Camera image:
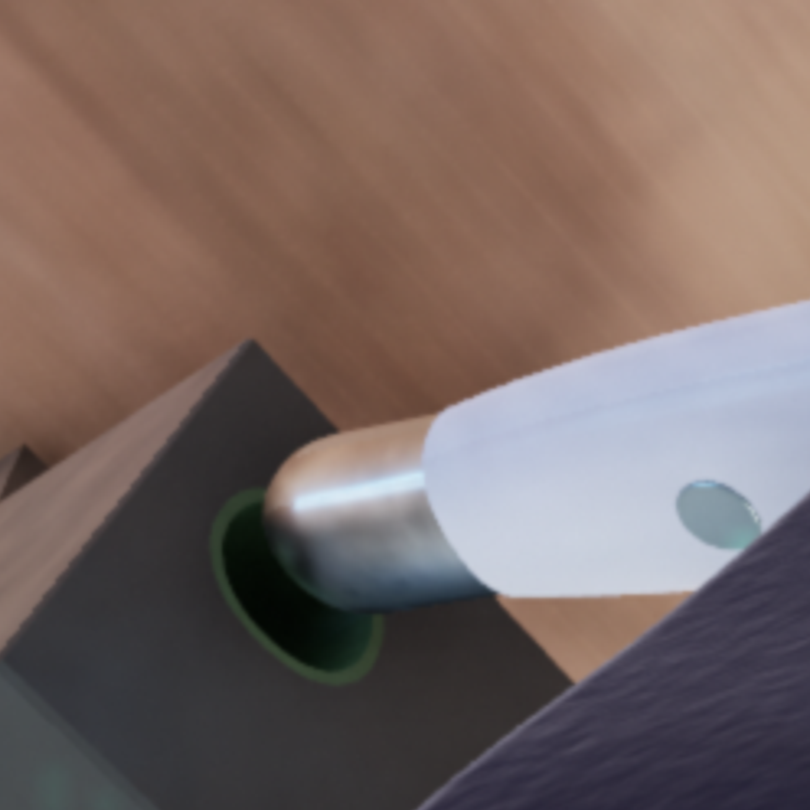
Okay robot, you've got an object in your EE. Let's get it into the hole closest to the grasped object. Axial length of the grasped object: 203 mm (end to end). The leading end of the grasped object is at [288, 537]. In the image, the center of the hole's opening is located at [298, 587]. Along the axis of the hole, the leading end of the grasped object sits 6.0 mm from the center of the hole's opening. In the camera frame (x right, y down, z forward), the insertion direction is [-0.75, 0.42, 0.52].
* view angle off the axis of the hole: 46°
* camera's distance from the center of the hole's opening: 15.8 cm
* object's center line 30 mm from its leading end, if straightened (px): [609, 351]
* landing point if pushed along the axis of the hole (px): [231, 570]

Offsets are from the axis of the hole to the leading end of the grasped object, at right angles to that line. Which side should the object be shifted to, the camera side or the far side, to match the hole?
The far side, 5 mm.

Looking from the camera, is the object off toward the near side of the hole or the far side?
Near side
